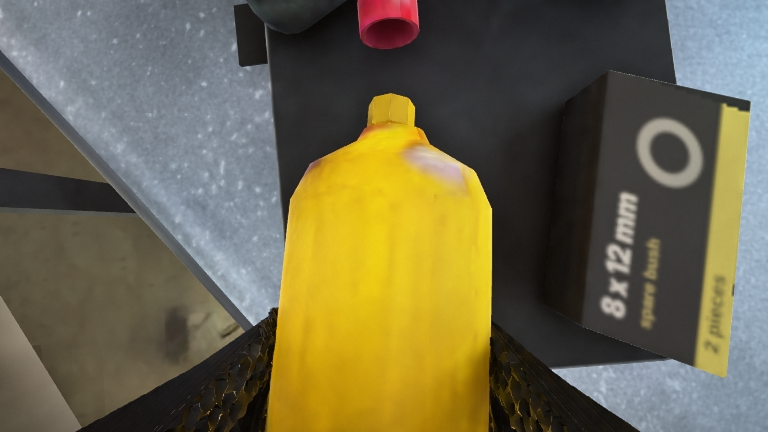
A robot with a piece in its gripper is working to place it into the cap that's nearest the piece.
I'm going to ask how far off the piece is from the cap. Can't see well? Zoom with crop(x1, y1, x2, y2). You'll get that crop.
crop(240, 0, 580, 340)
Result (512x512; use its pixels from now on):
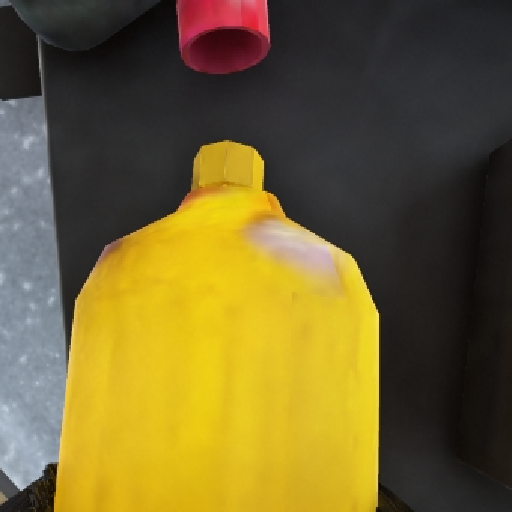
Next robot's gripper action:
Tilt the piece's back end 6.6° to the right and 14.3° further from the camera, pivoting on its leading end. Shift the piece 1.9 mm further from the camera. Then push it straight in.
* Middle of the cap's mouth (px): [224, 51]
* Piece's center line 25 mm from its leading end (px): [221, 269]
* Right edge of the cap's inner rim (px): [263, 47]
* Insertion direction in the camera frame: [-0.06, -1.00, -0.05]
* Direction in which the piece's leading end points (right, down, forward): [0.07, -0.98, 0.19]
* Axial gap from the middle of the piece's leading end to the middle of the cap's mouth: 24.6 mm
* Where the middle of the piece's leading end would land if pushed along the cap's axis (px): [222, 46]
